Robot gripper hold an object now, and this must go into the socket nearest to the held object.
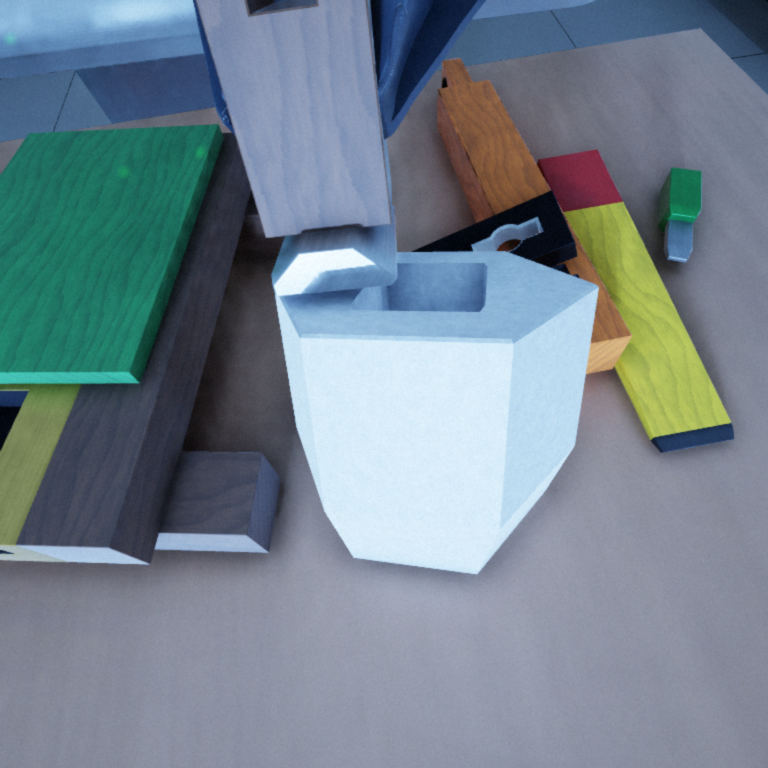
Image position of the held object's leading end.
[341, 254]
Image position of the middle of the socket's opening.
[425, 283]
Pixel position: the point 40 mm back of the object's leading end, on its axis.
[301, 48]
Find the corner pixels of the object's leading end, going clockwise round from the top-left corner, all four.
[297, 227], [395, 216], [397, 288], [273, 301]
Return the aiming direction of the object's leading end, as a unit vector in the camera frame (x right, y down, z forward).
[0.12, 0.74, 0.66]
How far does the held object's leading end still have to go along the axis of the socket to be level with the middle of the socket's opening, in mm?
6.5 mm
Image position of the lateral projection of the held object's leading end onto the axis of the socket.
[424, 255]
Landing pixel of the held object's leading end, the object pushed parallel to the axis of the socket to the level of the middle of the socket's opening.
[343, 281]
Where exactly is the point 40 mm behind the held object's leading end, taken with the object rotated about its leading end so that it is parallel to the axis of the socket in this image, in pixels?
[321, 47]
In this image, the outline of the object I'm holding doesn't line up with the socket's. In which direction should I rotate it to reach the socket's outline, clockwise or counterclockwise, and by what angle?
Clockwise, 9.9°.
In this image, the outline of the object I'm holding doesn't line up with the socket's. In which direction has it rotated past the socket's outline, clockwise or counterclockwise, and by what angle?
Counterclockwise, 9.9°.
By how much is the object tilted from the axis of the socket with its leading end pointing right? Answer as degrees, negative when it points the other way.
3.9
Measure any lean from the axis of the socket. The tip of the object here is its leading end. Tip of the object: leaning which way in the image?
Right
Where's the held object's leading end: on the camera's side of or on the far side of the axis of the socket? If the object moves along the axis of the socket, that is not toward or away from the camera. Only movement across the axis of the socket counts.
Far side
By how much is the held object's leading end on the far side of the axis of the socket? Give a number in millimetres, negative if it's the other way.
5.7
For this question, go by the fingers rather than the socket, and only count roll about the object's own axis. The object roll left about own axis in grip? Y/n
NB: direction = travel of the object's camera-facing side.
No
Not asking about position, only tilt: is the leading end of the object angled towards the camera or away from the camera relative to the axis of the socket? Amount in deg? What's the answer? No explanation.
Away, 13.9 degrees
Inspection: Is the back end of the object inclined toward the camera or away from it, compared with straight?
The back end is inclined 13.9° toward the camera.
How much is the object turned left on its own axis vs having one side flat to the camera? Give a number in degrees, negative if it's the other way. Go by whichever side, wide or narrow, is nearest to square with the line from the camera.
9.1
